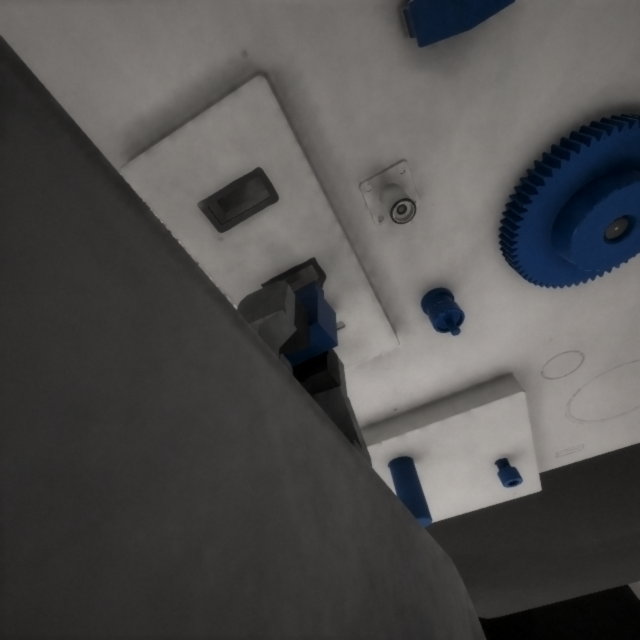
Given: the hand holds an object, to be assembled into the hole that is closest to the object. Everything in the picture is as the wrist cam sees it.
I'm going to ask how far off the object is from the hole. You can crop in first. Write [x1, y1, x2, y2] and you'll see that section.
[230, 240, 330, 340]
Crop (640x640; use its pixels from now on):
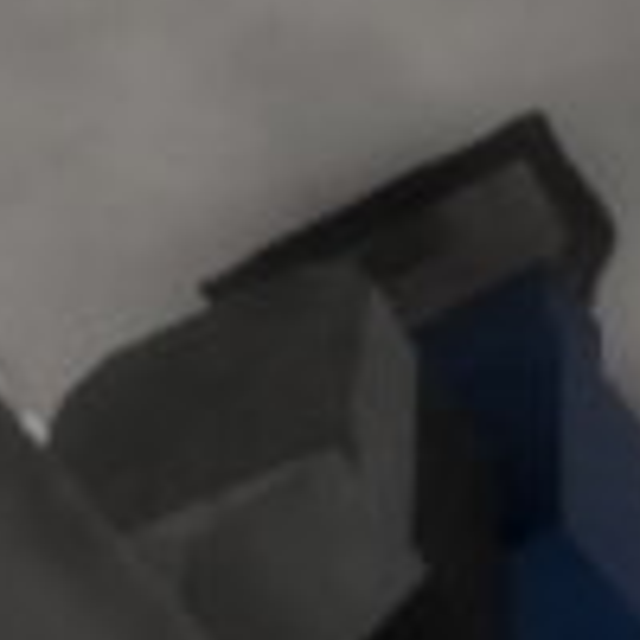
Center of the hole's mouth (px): (426, 288)
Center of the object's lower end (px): (464, 367)
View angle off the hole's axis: 33 degrees
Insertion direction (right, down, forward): [-0.10, -0.63, 0.77]
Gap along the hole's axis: 5 mm
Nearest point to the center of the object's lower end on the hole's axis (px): (430, 332)
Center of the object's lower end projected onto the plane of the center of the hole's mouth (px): (459, 322)
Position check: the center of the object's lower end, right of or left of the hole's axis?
Right
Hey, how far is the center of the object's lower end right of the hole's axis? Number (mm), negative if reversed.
2
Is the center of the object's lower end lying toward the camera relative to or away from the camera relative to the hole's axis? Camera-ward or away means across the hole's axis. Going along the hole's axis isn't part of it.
Away
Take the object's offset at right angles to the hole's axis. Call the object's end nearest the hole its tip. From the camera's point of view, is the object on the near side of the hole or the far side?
The far side.
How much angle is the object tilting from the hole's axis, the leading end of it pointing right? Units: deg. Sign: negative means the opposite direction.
5
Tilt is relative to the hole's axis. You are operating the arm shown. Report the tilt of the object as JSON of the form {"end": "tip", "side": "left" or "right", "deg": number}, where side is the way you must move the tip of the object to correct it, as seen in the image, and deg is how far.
{"end": "tip", "side": "left", "deg": 5}
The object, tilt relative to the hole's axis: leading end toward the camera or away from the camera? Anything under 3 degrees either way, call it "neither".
neither
